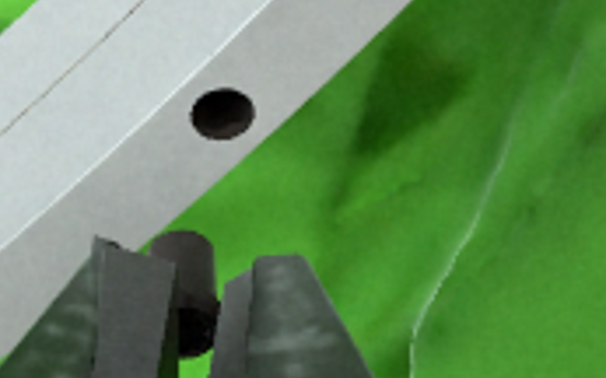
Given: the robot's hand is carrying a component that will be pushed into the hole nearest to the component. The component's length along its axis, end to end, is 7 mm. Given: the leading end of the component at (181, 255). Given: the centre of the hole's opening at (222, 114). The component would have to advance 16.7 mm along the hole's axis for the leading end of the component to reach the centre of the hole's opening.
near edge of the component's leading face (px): (177, 229)
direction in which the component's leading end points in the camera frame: [-0.03, -0.62, 0.78]
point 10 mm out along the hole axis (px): (236, 206)
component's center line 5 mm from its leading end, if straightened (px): (187, 310)
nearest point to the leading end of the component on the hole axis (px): (247, 274)
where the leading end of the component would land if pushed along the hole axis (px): (162, 96)

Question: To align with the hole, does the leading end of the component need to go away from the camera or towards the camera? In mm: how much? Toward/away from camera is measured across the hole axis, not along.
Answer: away, 2.2 mm
